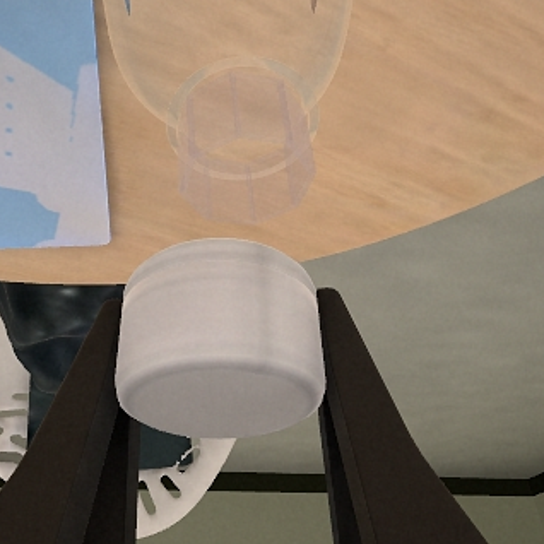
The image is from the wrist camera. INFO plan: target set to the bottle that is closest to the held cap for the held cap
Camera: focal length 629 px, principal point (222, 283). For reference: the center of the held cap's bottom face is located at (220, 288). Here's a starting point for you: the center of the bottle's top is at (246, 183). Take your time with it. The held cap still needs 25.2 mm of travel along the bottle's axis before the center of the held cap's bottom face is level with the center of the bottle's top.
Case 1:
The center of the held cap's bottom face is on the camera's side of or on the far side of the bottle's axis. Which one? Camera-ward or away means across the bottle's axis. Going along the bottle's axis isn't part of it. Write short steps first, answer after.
Leading end at (220, 288), bottle at (246, 183)
Gap along the axis ≈ 25.2 mm
Pushed straight on, it lands at (212, 179)
Its miss has a component of 7.2 px towards the camera
Scale that way ≈ 3.49 px/mm
Offset = 7.2 / 3.49 = 2.1 mm
Final answer: camera's side

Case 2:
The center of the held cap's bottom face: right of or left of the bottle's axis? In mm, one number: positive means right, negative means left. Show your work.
Leading end at (220, 288), bottle at (246, 183)
Gap along the axis ≈ 25.2 mm
Pushed straight on, it lands at (212, 179)
Its miss has a component of 34.1 px left
Scale that way ≈ 5.13 px/mm
Offset = 34.1 / 5.13 = 6.6 mm
Final answer: -6.6

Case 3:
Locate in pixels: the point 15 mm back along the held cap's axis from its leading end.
(220, 367)

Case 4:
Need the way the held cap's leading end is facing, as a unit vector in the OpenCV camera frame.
[0.00, -0.84, 0.55]
